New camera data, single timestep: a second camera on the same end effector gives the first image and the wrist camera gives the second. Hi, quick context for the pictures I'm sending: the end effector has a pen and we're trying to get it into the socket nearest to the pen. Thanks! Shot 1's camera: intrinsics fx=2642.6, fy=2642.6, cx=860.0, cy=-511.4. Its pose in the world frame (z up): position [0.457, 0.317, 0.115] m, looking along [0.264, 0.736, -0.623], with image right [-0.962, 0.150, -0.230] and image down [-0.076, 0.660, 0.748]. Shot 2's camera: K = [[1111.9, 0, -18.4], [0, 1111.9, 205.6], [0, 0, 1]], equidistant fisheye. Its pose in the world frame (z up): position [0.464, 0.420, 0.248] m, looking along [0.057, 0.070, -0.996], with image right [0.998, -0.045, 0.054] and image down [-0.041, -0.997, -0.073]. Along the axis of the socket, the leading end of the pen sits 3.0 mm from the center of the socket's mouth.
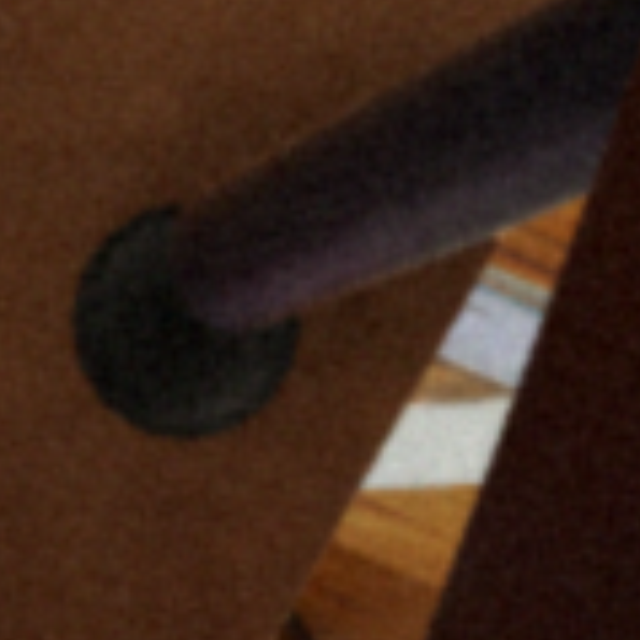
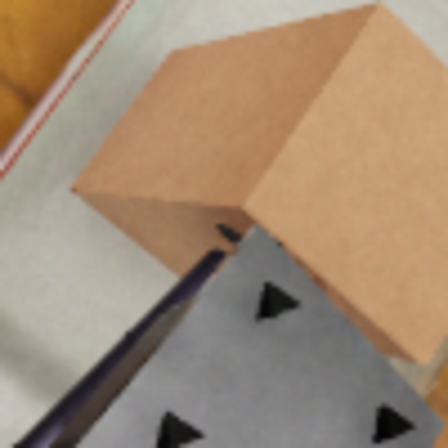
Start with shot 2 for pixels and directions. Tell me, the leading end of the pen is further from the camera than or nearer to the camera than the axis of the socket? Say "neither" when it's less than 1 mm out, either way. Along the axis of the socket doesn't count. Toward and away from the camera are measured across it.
further
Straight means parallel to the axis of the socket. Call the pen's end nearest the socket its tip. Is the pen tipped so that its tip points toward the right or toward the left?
Its tip points toward the right.
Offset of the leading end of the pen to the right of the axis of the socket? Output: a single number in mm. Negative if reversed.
0
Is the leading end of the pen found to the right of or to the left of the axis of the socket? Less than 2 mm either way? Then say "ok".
ok
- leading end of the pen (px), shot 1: (224, 261)
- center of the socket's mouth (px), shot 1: (188, 318)
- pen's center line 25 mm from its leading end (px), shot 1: (523, 117)
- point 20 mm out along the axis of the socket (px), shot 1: (345, 200)
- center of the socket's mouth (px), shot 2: (242, 243)
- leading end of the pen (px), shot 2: (228, 258)
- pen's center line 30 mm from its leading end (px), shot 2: (98, 392)
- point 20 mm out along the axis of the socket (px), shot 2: (169, 344)
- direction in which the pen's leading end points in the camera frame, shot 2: [0.71, -0.70, 0.05]
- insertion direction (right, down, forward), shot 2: [0.60, -0.80, 0.09]
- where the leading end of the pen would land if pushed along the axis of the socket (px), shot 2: (239, 244)
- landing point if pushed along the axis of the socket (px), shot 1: (203, 277)
